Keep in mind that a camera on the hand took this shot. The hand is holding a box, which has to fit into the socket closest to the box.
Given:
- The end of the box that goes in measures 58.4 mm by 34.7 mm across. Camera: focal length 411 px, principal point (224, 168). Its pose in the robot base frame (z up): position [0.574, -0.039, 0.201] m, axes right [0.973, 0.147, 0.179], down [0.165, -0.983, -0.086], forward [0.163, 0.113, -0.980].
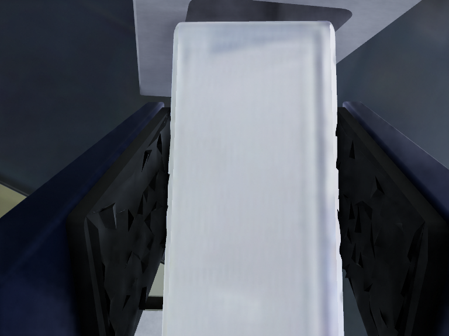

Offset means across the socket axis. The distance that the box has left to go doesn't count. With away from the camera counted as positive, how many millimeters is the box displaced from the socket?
-2 mm
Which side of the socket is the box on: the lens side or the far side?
the lens side
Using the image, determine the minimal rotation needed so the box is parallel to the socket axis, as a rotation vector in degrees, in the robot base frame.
[4, 0, 1]
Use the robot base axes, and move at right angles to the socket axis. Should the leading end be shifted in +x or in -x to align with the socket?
-x
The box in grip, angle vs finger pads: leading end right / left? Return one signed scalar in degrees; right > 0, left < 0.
0
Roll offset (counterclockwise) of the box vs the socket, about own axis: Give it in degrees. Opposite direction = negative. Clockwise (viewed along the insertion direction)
14
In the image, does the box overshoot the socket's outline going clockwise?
No.
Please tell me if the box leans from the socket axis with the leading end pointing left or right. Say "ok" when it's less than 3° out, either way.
ok
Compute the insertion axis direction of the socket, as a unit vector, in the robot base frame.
[-0.14, 0.99, 0.00]
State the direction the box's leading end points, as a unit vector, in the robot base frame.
[-0.12, 0.99, -0.06]
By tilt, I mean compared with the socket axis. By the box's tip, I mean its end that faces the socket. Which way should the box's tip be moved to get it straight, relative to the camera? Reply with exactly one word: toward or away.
toward
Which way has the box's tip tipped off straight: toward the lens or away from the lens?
Away from the lens, by 4°.
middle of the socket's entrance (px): (244, 53)
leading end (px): (252, 65)
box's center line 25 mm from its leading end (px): (251, 154)
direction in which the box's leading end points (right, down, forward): [0.02, -0.99, 0.15]
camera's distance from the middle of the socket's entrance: 12.1 cm
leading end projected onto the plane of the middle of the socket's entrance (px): (252, 50)
